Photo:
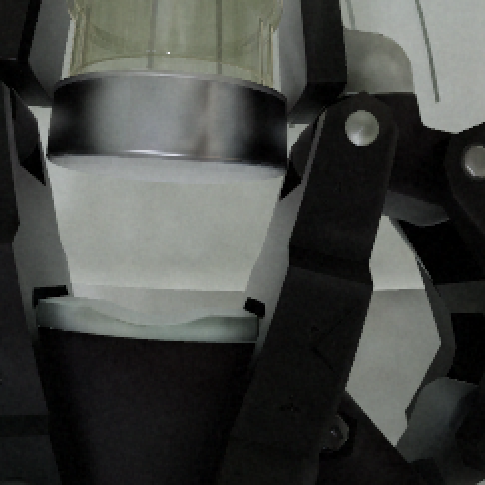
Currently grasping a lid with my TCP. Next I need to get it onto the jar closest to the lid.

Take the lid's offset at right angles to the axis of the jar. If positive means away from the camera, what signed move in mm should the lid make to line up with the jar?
-2 mm

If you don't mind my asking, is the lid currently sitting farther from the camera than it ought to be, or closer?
farther

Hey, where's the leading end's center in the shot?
[170, 102]

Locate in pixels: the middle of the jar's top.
[170, 87]

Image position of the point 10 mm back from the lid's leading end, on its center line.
[167, 153]

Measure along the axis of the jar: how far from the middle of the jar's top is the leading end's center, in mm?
2 mm

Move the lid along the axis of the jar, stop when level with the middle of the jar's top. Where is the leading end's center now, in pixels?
[170, 90]

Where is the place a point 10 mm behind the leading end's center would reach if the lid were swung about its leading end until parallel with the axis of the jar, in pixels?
[167, 153]

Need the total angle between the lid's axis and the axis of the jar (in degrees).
0.6
